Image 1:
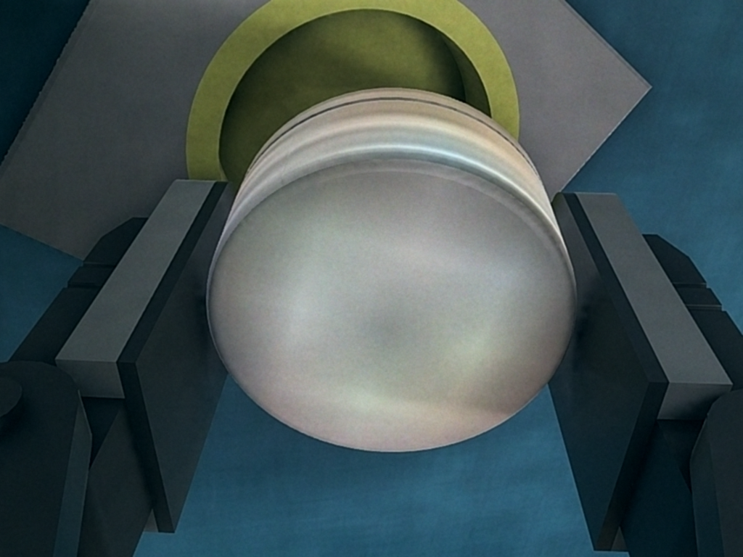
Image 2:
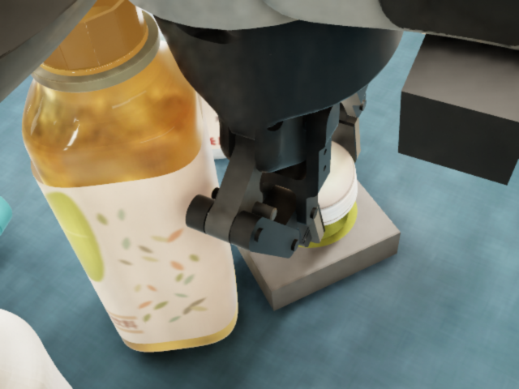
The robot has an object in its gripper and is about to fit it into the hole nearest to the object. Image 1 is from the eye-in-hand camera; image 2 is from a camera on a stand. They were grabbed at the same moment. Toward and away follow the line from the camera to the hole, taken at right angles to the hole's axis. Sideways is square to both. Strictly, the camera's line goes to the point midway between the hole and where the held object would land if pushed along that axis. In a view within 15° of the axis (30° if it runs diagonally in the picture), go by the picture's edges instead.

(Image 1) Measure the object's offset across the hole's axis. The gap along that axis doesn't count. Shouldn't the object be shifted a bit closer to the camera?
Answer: Yes

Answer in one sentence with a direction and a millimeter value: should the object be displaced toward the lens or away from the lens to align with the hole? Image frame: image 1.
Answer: It should be displaced 3.8 mm toward the lens.

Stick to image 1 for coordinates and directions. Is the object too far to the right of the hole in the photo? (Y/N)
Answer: N

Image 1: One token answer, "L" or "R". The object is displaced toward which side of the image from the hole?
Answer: L

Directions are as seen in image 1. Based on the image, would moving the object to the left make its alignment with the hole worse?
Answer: Yes

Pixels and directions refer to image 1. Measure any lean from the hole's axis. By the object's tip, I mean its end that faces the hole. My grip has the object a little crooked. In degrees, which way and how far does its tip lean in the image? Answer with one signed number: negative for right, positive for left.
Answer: -14°

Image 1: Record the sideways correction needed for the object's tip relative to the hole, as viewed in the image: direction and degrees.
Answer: Left, 14°
